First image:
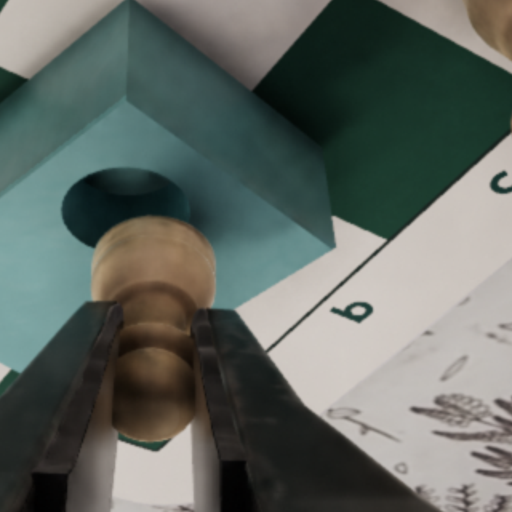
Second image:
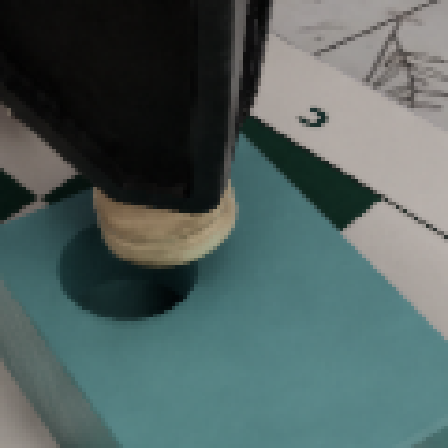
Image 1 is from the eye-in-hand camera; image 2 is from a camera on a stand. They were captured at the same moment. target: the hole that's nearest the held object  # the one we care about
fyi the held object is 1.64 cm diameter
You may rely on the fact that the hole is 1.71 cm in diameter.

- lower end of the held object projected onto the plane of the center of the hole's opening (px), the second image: x=168, y=251
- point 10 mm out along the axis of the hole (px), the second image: x=126, y=207
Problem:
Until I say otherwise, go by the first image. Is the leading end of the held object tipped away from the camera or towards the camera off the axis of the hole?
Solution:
away
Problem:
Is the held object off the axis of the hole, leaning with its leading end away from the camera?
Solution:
yes
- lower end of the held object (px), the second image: x=169, y=220
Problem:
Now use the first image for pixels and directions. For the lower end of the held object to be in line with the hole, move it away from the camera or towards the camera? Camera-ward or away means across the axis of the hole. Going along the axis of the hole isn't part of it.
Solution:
towards
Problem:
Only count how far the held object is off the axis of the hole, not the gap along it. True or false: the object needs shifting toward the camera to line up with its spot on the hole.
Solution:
True
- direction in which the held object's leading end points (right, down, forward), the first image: [0.00, -0.55, 0.84]
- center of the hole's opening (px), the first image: x=125, y=212
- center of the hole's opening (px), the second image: x=128, y=266
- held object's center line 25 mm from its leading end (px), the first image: x=149, y=402
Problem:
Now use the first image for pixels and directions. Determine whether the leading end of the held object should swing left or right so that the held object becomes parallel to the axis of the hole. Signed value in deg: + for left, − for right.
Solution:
1
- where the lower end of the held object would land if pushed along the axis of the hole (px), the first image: x=154, y=233
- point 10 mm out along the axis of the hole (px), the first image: x=124, y=270
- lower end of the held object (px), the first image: x=153, y=263
